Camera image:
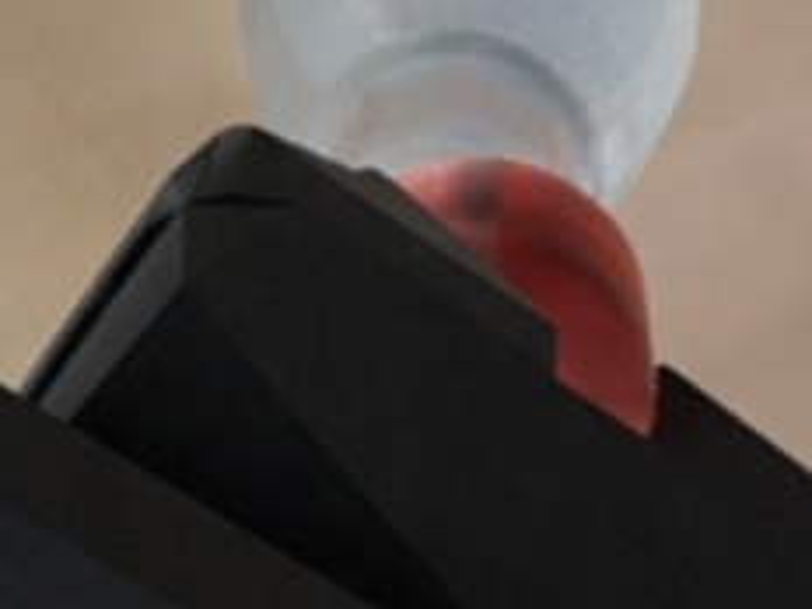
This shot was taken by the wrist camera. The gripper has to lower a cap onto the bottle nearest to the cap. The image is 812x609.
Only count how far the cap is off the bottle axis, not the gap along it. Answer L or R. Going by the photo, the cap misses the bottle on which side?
R
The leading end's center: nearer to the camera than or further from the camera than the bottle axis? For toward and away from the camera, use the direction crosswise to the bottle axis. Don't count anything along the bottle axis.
Further
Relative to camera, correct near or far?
Near
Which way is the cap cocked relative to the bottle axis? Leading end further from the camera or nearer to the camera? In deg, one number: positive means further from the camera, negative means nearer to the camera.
0
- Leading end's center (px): x=479, y=315
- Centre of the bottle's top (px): x=446, y=237
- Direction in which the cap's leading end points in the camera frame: [0.02, -0.54, 0.84]
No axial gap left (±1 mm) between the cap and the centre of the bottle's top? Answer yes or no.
No
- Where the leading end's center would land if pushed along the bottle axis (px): x=481, y=271
